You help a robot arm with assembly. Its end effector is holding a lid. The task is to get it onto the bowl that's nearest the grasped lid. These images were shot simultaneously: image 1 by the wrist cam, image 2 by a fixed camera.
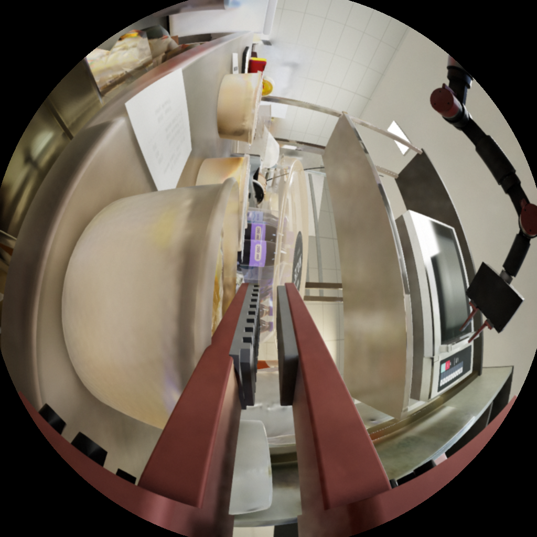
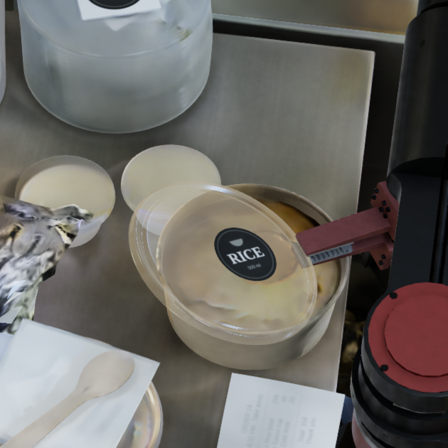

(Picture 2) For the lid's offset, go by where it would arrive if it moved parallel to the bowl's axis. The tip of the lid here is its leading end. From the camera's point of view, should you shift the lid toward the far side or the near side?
The far side
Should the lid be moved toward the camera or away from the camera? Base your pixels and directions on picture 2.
away from the camera
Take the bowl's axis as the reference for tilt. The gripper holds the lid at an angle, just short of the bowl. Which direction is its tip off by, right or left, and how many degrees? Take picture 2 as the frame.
Left, 22 degrees
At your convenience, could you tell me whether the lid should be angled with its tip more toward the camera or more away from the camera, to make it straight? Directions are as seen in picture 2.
Away
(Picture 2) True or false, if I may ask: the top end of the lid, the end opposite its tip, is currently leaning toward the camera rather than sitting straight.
False
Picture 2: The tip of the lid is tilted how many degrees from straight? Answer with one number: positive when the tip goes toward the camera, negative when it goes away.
+7°
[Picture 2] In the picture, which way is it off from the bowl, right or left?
left
